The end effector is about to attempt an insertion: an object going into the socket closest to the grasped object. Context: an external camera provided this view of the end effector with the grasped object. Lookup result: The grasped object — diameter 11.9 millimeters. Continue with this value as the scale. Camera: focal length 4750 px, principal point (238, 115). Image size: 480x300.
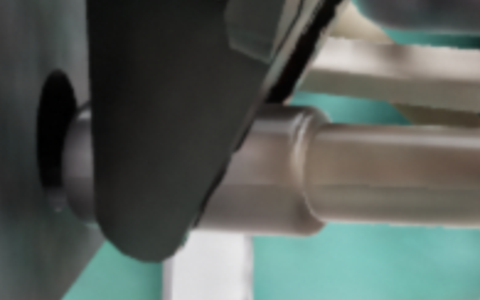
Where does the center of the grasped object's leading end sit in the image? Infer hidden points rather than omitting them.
(85, 161)
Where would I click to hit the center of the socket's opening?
(58, 139)
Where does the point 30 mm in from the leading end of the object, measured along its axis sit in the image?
(391, 175)
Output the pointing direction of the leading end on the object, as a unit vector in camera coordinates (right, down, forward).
[-0.92, -0.04, 0.39]
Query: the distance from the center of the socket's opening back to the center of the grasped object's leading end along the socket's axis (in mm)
2.2 mm
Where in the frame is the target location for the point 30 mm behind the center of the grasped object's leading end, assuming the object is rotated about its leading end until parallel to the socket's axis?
(404, 157)
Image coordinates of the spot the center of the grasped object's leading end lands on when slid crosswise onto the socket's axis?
(81, 139)
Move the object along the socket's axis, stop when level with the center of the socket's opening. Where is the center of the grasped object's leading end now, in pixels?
(62, 162)
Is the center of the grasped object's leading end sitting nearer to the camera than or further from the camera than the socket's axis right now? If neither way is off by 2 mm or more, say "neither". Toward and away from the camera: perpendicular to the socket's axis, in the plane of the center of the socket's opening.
neither
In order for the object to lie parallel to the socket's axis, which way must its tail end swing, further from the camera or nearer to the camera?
Further
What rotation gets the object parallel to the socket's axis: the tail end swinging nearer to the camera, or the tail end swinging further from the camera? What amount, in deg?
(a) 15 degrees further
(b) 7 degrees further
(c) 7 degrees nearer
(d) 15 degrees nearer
b
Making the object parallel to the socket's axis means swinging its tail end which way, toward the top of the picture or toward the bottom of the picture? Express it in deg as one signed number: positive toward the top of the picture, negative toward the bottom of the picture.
3
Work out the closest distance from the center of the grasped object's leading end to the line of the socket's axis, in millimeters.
2.3 mm
